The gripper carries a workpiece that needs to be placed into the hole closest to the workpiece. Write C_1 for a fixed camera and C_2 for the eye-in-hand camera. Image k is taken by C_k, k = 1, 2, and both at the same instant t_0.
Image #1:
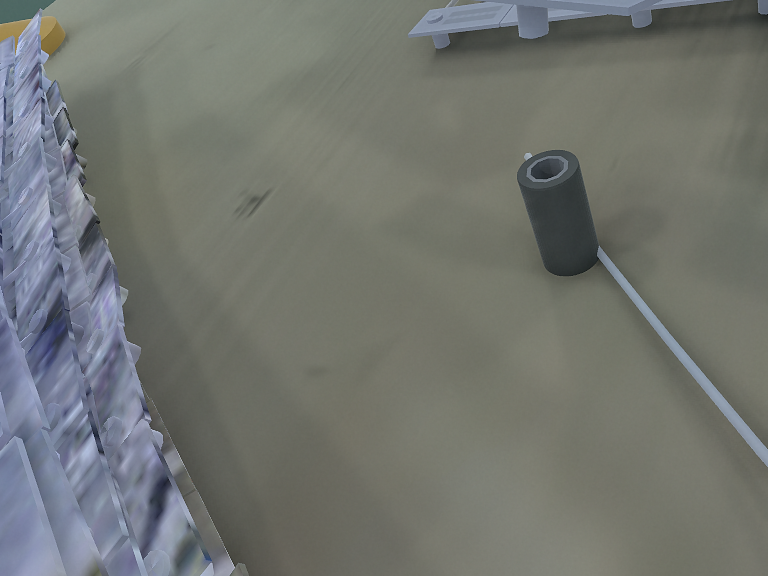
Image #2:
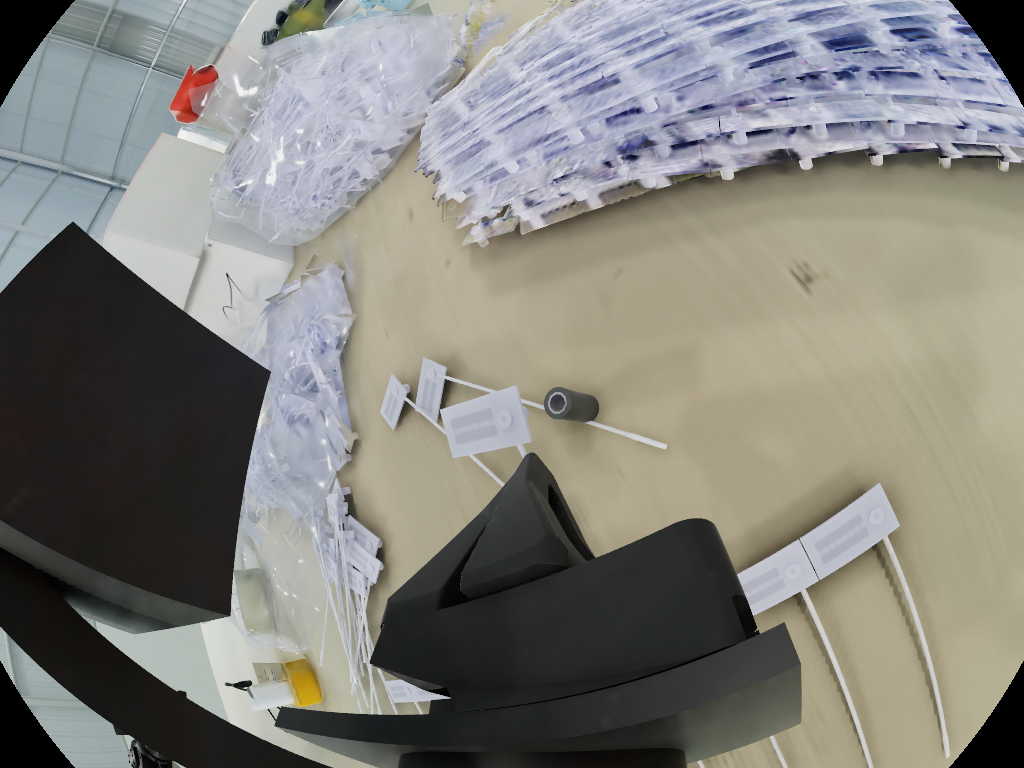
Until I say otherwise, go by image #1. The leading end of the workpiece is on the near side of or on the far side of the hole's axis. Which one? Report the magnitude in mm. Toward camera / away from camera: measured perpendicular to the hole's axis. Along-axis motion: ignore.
6.2 mm to the far side
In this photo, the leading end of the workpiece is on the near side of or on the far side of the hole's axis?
far side
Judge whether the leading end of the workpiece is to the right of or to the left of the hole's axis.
right
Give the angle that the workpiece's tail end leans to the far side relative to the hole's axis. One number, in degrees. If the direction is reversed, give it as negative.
10
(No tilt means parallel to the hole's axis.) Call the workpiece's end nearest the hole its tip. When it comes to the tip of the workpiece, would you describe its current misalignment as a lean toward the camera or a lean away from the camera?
Toward
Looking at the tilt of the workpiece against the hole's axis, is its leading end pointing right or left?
left
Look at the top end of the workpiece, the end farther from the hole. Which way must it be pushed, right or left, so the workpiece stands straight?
Left
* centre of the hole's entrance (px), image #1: (547, 168)
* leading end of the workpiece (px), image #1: (533, 33)
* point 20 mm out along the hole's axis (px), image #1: (526, 94)
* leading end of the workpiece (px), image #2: (522, 413)
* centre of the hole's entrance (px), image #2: (557, 402)
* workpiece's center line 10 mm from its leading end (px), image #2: (506, 418)
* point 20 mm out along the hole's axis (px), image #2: (531, 397)
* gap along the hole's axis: 29.8 mm
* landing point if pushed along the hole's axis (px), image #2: (562, 418)
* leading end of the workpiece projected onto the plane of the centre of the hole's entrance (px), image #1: (562, 148)
